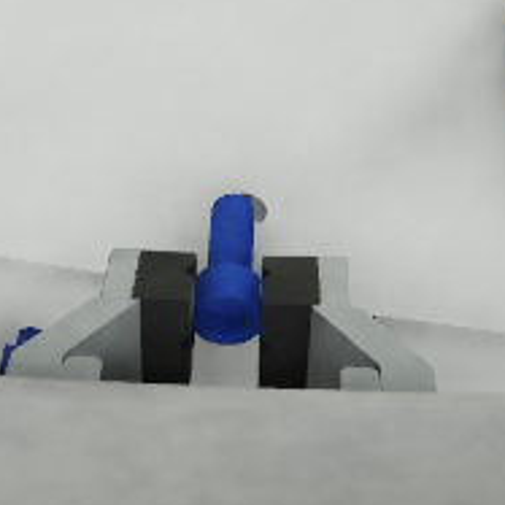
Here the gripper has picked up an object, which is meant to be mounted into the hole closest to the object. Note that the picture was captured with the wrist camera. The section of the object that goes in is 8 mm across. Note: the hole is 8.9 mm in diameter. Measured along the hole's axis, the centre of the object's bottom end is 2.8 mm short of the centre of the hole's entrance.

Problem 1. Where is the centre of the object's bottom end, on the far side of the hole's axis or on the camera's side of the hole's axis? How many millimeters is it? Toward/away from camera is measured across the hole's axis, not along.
camera's side, 2.7 mm
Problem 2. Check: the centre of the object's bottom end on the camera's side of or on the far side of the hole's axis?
camera's side
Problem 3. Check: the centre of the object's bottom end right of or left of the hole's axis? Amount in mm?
left, 1.8 mm
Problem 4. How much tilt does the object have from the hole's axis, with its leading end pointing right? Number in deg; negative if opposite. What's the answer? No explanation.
-1
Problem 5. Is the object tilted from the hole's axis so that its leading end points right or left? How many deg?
left, 1°
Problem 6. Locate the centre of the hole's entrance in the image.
(242, 211)
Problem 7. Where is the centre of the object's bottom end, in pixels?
(233, 210)
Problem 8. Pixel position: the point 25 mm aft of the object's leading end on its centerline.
(227, 307)
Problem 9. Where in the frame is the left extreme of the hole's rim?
(218, 209)
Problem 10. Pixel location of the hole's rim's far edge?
(240, 229)
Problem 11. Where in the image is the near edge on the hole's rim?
(244, 193)
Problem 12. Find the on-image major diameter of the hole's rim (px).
48 px
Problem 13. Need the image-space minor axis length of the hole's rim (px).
35 px
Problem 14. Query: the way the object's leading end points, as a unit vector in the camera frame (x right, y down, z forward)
[0.06, -0.63, 0.78]
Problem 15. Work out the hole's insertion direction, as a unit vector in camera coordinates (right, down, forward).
[0.08, -0.63, 0.77]
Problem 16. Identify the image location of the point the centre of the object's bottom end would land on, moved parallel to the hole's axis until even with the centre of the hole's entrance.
(234, 200)
